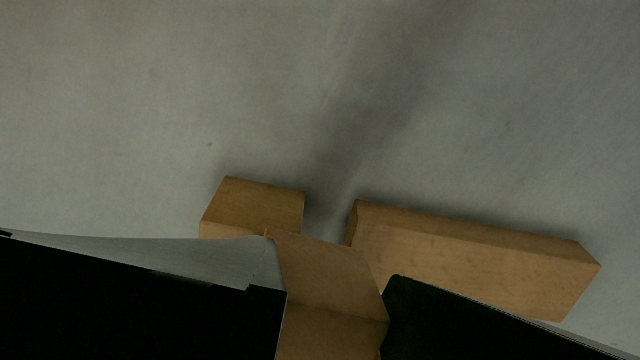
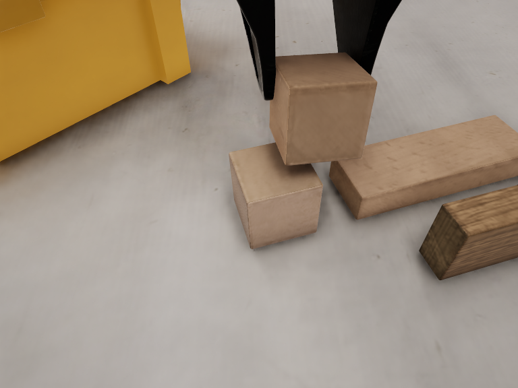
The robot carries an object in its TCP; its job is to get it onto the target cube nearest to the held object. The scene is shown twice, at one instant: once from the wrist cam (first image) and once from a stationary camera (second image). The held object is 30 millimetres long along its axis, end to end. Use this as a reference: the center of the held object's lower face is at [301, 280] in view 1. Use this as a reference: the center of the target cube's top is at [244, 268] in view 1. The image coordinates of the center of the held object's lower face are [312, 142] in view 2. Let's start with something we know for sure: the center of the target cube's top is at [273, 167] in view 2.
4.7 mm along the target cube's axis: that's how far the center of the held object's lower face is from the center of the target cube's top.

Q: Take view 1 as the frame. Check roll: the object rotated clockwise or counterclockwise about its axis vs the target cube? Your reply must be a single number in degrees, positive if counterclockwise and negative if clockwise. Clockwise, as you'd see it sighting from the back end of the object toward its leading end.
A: -6
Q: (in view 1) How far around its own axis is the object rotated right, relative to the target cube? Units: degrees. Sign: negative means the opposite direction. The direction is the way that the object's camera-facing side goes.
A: 6
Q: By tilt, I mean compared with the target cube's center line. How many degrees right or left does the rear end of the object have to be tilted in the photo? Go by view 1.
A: 4° left.
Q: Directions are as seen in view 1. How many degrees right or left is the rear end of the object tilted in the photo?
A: 4° right.
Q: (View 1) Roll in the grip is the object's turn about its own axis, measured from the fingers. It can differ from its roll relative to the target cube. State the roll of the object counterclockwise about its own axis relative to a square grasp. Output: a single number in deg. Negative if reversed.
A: -1
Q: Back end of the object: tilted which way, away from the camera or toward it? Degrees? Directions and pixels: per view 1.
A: Toward the camera, 8°
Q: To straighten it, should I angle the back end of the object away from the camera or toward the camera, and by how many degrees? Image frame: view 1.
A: Away from the camera, 8 degrees
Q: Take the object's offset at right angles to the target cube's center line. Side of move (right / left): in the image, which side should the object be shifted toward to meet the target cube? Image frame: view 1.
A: Left
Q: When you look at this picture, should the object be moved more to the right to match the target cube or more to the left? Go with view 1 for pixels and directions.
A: left
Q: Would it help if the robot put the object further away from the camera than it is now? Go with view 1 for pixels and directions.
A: Yes
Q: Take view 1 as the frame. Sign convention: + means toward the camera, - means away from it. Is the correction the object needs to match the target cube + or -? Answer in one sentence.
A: The correction is -.
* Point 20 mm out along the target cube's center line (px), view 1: [228, 320]
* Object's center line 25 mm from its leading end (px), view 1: [305, 344]
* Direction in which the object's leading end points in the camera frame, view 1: [-0.09, -0.35, 0.93]
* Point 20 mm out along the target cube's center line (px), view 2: [273, 126]
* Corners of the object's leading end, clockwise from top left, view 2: [268, 127], [336, 122], [362, 159], [284, 167]
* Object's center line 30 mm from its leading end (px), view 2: [320, 67]
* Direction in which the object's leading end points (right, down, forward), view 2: [0.00, 0.78, 0.62]
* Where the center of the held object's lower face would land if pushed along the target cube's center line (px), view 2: [311, 151]
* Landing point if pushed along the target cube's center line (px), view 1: [302, 269]
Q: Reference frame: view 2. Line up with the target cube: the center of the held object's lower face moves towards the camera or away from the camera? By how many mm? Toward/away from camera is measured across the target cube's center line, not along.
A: Towards, 10 mm
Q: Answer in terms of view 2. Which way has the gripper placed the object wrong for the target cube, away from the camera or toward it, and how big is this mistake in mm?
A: Away from the camera, 10 mm.
